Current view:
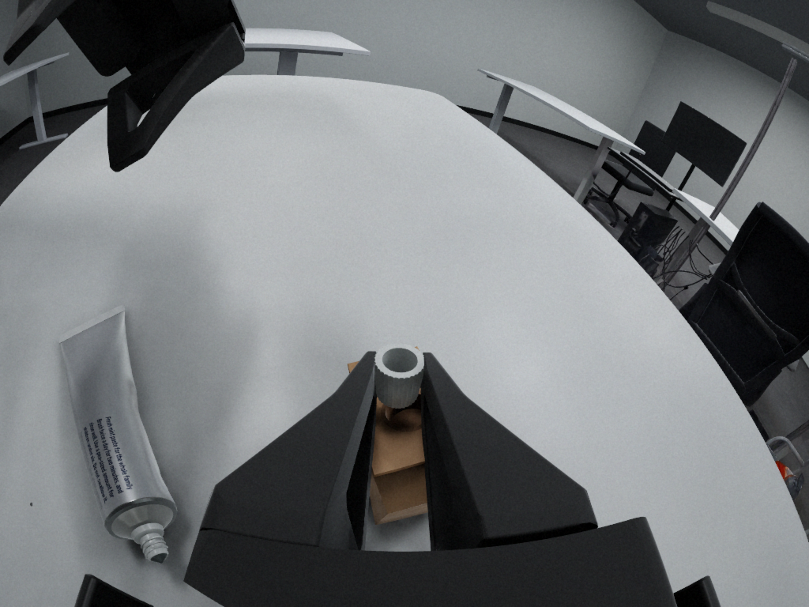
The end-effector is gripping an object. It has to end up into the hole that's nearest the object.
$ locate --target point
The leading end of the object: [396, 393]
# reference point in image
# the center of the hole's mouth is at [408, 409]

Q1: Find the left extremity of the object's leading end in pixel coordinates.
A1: [375, 394]
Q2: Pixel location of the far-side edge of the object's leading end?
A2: [394, 378]
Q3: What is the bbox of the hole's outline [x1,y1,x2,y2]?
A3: [385, 392, 431, 428]
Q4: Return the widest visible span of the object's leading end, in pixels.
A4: 42 px
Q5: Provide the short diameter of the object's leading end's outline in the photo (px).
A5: 32 px
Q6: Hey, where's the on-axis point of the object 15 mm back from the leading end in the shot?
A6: [399, 362]
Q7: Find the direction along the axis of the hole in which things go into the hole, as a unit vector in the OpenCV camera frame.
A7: [0.10, 0.83, 0.55]
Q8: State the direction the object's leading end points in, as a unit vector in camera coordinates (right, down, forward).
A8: [-0.07, 0.82, 0.57]
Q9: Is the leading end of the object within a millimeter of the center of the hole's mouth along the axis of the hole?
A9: No
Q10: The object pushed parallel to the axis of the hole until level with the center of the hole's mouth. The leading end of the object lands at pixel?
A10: [399, 409]
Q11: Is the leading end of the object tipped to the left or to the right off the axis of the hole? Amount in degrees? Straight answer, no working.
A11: Left, 9.8°
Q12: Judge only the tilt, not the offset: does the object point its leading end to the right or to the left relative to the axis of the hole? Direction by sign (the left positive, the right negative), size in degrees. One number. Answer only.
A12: 9.8
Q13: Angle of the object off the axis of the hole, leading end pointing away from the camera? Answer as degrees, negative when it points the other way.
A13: 2.5
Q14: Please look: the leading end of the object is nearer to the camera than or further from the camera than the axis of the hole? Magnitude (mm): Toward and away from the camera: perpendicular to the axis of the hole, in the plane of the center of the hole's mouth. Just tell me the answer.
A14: Further, 0.8 mm
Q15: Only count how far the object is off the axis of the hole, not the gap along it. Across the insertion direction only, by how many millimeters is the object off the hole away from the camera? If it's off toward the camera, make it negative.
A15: +0.8 mm
